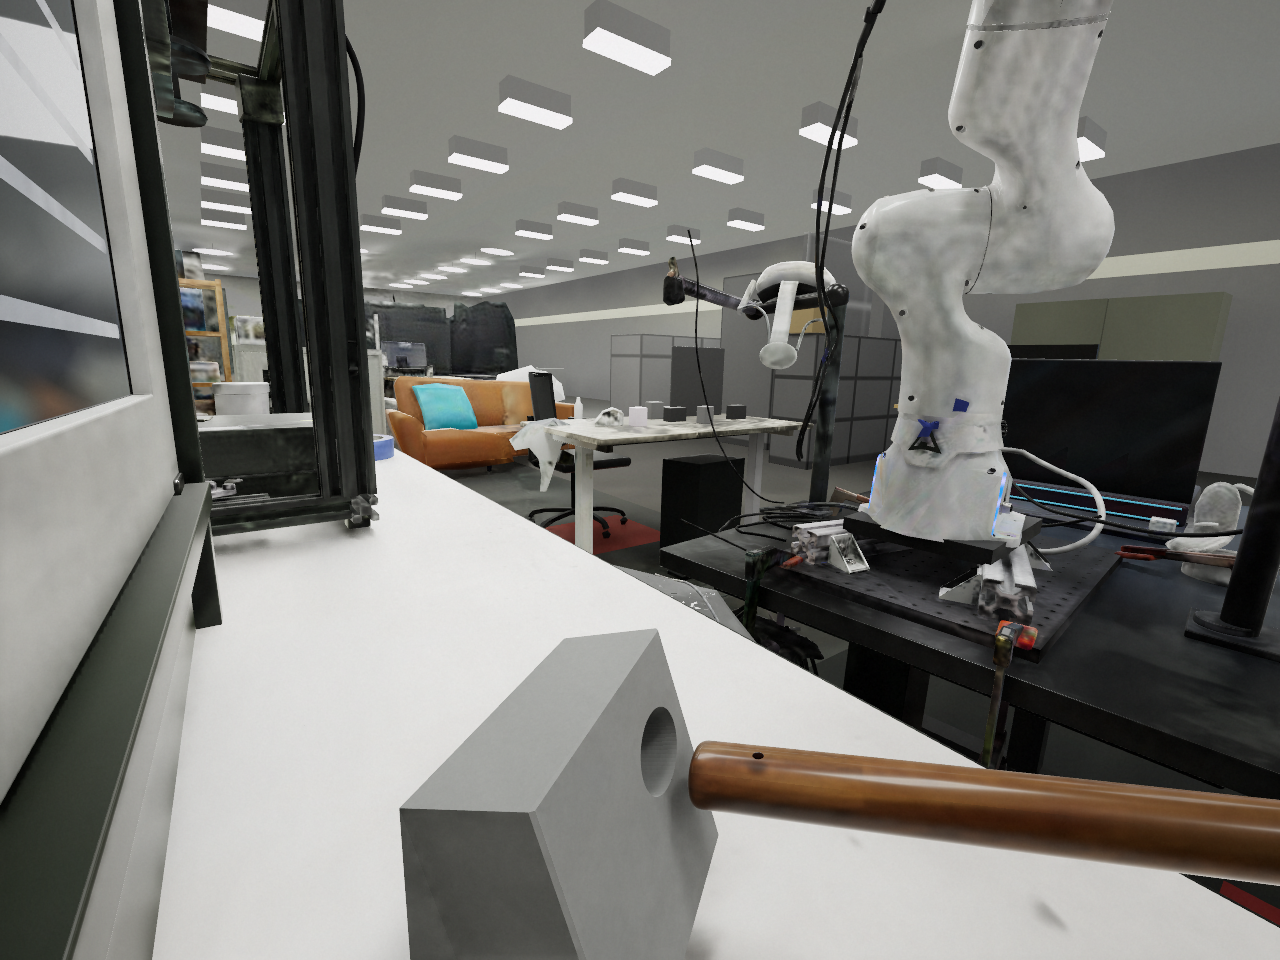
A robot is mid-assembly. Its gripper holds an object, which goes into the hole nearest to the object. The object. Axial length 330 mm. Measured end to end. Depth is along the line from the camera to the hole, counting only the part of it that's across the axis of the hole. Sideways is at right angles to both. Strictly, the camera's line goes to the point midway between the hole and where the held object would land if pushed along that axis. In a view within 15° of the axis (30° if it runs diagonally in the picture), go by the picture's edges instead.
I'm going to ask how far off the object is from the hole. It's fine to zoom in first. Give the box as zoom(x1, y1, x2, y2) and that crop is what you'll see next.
zoom(560, 560, 930, 930)
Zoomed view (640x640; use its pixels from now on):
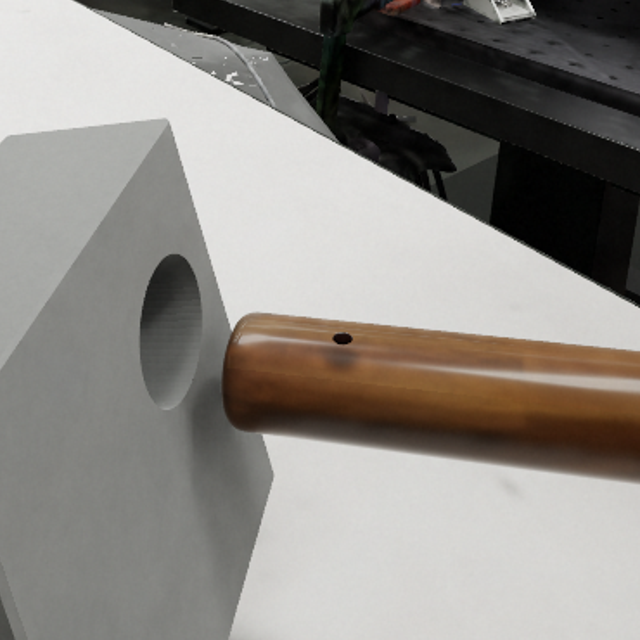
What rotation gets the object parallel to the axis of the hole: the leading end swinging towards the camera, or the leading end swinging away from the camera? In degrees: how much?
Away, 4°
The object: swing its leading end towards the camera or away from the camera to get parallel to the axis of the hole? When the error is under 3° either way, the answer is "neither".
Away
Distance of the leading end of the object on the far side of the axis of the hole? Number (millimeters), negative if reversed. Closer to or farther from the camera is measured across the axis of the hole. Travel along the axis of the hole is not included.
5.1
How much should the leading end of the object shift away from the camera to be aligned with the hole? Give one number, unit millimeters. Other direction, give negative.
-5.1
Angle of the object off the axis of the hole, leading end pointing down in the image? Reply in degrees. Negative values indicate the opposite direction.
-6
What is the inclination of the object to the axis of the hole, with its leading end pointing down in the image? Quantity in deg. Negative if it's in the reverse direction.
-6
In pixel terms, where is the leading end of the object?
x=232, y=367
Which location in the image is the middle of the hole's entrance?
x=172, y=328
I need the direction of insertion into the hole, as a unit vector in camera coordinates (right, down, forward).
[-0.90, 0.20, 0.40]
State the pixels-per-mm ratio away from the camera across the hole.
3.1
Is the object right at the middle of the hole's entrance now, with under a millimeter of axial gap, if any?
No
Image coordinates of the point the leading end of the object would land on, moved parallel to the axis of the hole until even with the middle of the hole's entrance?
x=189, y=367
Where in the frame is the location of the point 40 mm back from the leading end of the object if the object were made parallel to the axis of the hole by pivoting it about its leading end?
x=550, y=366
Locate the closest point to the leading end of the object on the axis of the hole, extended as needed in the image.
x=216, y=327
